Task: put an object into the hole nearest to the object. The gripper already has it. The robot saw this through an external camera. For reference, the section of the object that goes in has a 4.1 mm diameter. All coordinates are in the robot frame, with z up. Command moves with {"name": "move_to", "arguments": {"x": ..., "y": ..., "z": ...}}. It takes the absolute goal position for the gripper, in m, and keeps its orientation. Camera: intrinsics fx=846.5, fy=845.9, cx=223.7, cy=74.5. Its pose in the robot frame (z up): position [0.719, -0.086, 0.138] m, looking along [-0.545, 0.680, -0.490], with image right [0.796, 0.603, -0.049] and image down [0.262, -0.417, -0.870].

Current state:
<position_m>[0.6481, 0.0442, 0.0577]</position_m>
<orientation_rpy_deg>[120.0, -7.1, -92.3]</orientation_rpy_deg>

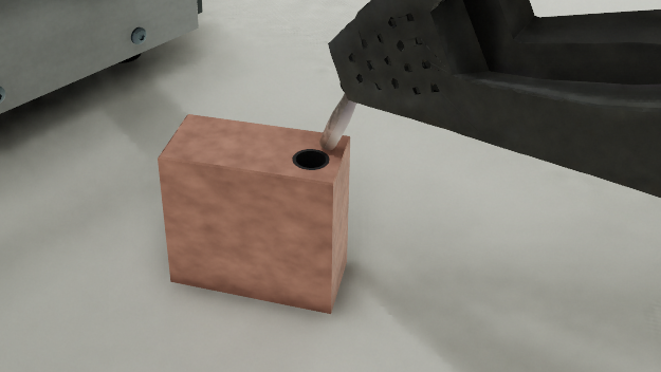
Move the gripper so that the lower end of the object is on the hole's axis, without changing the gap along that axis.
{"name": "move_to", "arguments": {"x": 0.6473, "y": 0.0396, "z": 0.0577}}

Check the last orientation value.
[120.0, -7.1, -92.3]
